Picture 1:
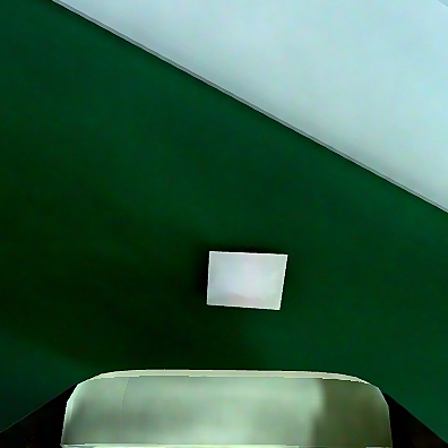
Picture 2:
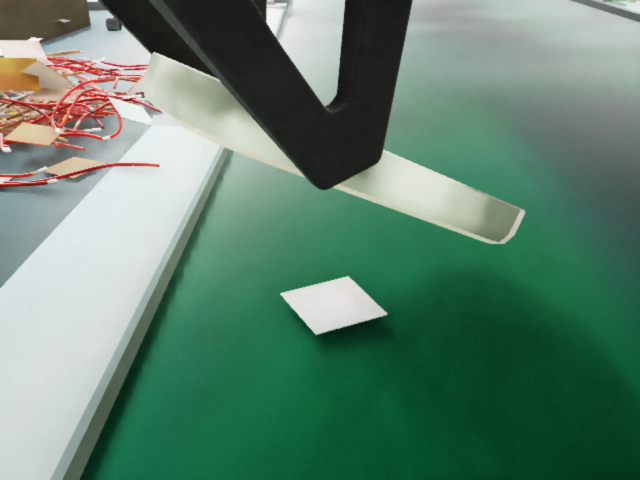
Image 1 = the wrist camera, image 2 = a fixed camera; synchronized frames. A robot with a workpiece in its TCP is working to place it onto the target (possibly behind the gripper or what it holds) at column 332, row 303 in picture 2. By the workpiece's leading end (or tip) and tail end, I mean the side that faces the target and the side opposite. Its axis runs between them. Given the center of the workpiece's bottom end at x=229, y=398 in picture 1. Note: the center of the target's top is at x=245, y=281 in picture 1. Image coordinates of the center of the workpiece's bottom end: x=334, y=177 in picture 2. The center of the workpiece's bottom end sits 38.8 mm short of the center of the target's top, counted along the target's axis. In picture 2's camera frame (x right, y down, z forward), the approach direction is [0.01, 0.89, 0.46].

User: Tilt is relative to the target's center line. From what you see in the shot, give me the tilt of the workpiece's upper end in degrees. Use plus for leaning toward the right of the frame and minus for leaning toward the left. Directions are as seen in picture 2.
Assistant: 23°
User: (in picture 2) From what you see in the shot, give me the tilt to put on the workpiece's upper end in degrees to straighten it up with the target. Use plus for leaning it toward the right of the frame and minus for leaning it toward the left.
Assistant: -23°
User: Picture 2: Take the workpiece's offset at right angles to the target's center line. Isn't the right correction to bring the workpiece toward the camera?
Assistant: No
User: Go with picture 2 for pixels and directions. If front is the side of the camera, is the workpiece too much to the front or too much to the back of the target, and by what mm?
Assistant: Too much to the front, 1.4 mm.
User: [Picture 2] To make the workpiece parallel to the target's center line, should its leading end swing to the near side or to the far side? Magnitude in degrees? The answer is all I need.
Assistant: 17° to the far side
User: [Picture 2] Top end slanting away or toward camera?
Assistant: away
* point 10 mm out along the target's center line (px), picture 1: x=243, y=306
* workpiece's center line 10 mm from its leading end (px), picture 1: x=228, y=446
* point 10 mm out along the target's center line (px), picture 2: x=332, y=272
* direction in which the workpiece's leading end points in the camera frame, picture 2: [-0.39, 0.91, 0.18]
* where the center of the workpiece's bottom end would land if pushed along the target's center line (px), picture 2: x=334, y=305
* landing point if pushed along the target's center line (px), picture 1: x=240, y=280
